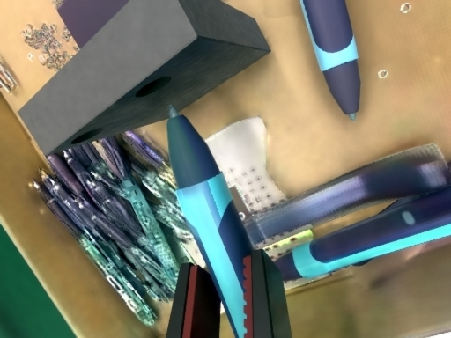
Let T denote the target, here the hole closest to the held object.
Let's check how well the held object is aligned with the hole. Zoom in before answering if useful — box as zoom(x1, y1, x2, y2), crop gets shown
zoom(80, 50, 260, 230)
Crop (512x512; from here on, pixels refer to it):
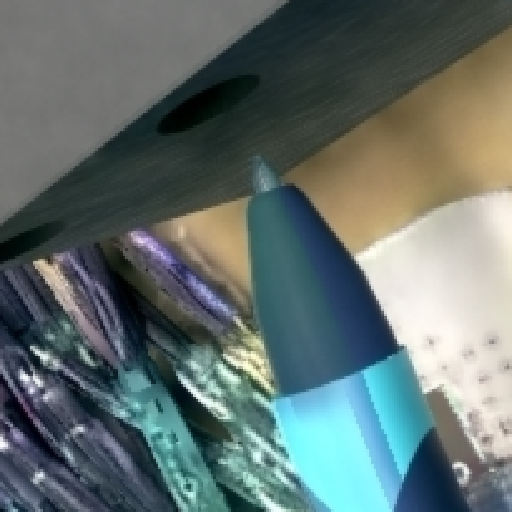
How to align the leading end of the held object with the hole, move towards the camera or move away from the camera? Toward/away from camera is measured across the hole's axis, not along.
towards
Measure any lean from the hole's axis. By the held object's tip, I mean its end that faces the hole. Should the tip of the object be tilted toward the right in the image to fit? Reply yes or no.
no
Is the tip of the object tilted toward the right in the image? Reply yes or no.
yes
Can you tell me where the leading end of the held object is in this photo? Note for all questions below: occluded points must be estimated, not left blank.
[257, 156]
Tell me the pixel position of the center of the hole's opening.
[209, 105]
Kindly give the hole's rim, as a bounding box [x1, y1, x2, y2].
[156, 74, 260, 134]
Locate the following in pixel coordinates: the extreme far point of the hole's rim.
[216, 116]
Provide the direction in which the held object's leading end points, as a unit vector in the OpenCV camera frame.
[-0.33, -0.94, -0.11]
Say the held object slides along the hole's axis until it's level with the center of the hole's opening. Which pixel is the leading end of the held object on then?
[230, 108]
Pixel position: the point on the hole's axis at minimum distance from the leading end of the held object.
[238, 156]
